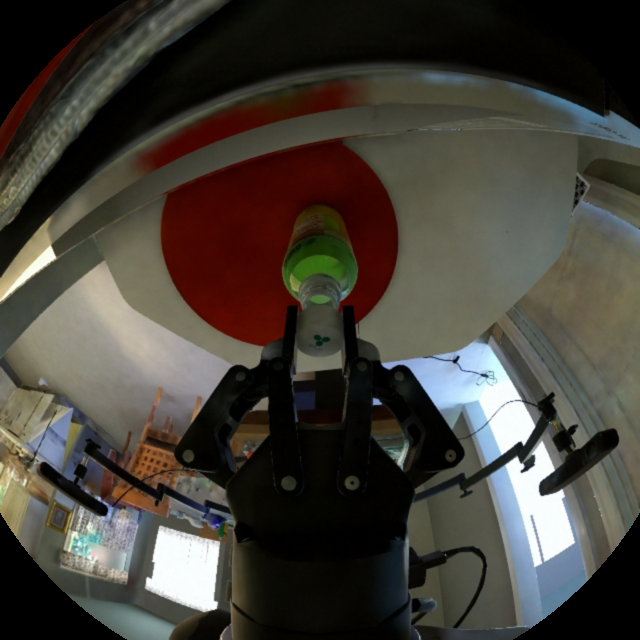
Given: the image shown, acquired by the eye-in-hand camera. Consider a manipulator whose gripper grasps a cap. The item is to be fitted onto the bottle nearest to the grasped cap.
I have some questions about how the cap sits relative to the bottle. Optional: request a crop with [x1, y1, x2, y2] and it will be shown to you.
[270, 260, 370, 360]
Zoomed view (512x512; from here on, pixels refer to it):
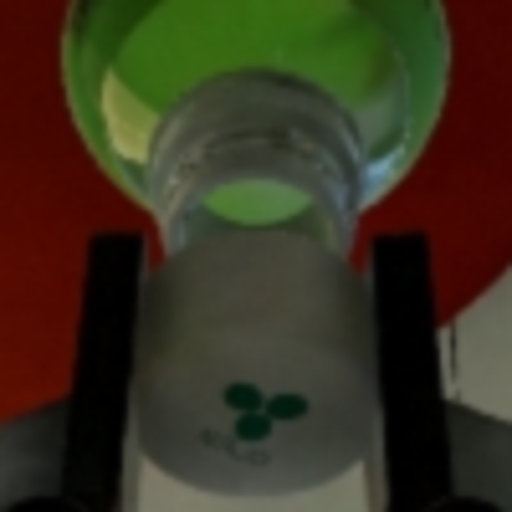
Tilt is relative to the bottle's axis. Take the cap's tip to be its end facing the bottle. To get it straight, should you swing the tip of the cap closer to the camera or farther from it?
farther
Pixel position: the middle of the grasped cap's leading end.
[254, 319]
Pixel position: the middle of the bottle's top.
[257, 247]
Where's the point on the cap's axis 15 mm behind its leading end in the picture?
[255, 407]
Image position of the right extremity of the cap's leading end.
[376, 318]
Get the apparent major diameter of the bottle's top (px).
185 px
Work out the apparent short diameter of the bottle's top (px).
153 px
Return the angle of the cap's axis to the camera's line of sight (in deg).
43°
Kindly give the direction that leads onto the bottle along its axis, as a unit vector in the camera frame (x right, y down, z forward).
[0.00, -0.59, 0.81]
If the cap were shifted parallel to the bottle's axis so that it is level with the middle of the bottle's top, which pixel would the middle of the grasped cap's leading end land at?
[254, 245]
